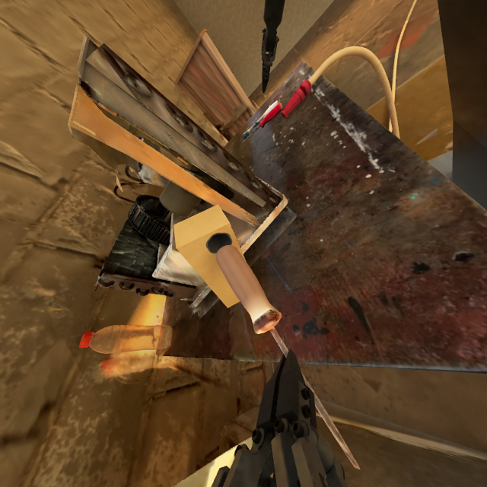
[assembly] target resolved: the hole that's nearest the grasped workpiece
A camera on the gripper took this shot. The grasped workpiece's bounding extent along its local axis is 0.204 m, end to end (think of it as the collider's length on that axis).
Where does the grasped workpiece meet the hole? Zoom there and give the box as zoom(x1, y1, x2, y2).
zoom(160, 200, 310, 350)
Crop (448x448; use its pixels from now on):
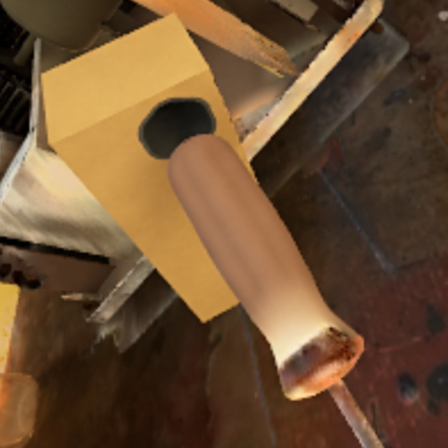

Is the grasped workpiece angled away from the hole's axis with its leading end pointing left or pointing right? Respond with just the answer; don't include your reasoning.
Left

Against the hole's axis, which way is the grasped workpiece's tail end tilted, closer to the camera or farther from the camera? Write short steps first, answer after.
If it were straight, the grasped workpiece would be seen about 43° from end-on
It's seen about 60° from end-on
Its tail end leans 60 - 43 = 17° farther from the camera, so its leading end points closer to the camera
=> Farther

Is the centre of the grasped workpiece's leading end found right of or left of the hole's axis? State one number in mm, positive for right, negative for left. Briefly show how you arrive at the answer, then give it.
Leading end at [191, 149], hole at [178, 129]
Gap along the axis ≈ 16.4 mm
Pushed straight in, it lands at [181, 126]
Its miss has a component of 3.5 px right
Scale that way ≈ 2.19 px/mm
Offset = 3.5 / 2.19 = 1.6 mm
=> 1.6
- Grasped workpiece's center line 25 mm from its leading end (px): [219, 194]
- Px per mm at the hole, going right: 2.2
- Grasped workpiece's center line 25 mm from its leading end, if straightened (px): [209, 188]
